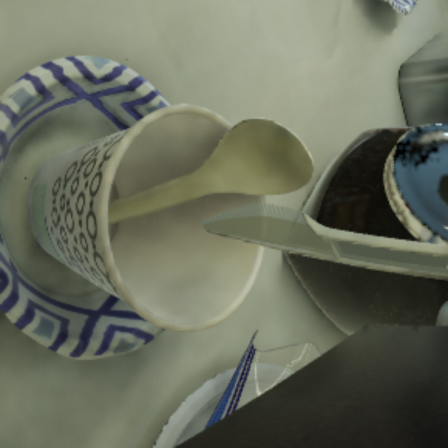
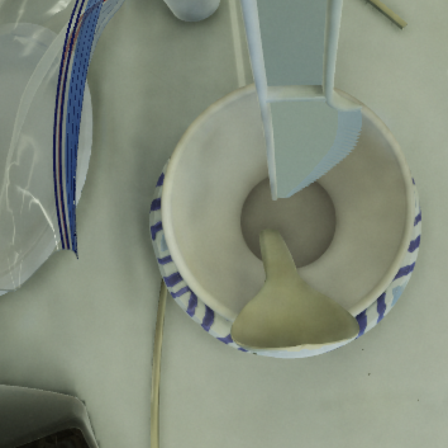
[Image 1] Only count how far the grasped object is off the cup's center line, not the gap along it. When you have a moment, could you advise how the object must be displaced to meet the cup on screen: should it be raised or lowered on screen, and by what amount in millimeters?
Raised, 2 mm
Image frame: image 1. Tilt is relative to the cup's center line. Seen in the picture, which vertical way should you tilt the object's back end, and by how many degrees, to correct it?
Up, 5°
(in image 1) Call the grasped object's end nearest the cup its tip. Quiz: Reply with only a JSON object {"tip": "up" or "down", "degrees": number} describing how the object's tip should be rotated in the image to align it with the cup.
{"tip": "down", "degrees": 5}
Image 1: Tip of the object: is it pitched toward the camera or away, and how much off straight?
Away, 6°
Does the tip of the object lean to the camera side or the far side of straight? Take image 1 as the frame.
It leans to the far side, by 6°.
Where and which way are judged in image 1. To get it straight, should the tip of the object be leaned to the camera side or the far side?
Lean it 6° to the camera side.
